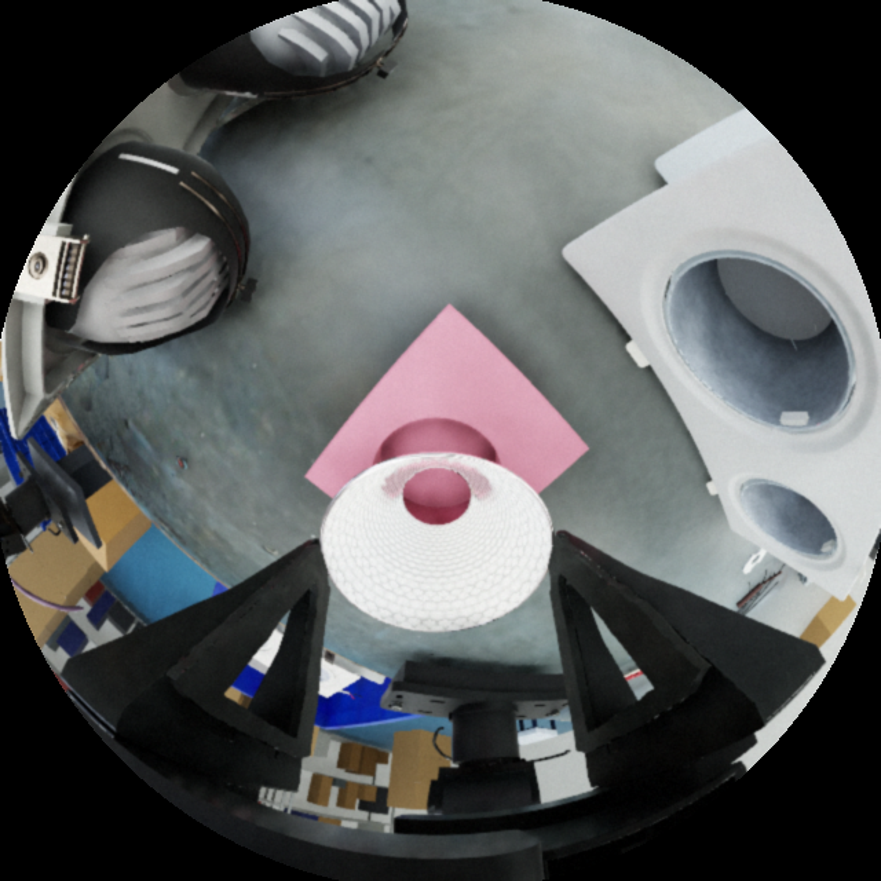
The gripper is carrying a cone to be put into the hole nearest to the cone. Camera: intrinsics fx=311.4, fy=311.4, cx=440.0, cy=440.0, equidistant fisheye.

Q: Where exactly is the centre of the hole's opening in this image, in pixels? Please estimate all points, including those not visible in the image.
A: (436,480)

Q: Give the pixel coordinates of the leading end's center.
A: (436,497)

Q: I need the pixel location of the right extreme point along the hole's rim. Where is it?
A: (501,483)

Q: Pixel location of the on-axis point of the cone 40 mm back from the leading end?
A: (437,562)

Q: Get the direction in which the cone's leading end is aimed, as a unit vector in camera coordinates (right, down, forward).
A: [-0.01, -0.34, 0.94]

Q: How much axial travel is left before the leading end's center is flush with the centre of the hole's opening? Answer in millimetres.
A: 2.8 mm

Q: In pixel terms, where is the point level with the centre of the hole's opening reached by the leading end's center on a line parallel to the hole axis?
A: (437,493)

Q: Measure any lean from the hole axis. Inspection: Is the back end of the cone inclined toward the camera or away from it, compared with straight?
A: The back end is inclined 4° toward the camera.

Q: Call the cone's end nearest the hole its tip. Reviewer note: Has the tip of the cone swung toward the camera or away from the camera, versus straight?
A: The tip has swung 4° away from the camera.

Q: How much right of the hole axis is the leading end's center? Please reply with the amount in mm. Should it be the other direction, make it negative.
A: 0.5

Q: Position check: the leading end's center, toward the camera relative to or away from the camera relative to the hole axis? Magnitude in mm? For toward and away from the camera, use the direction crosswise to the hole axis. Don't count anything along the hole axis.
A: away, 6.6 mm

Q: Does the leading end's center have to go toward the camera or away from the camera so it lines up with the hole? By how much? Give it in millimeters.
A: toward, 6.6 mm

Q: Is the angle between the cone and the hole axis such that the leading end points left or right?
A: left

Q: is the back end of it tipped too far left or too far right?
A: right
